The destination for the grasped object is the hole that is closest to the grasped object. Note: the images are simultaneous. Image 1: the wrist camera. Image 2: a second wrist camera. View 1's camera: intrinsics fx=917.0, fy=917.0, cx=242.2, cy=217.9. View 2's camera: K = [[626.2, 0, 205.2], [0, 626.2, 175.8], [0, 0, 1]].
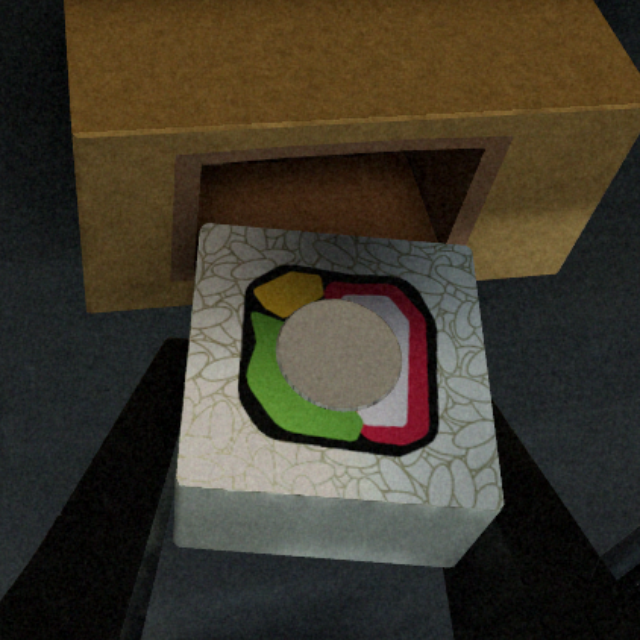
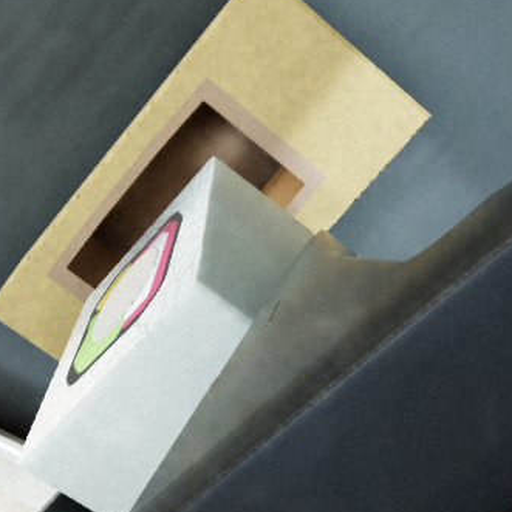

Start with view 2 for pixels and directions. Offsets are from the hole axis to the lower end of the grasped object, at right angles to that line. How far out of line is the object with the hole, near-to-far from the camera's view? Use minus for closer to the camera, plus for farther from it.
+4.6 mm
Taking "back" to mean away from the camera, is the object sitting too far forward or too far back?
too far back
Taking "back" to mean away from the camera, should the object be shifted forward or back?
forward
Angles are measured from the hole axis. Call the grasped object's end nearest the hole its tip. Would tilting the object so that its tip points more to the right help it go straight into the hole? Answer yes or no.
no
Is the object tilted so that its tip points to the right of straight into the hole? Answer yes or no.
yes
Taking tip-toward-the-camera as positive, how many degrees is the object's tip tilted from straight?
11 degrees
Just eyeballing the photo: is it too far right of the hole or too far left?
It's too far right.
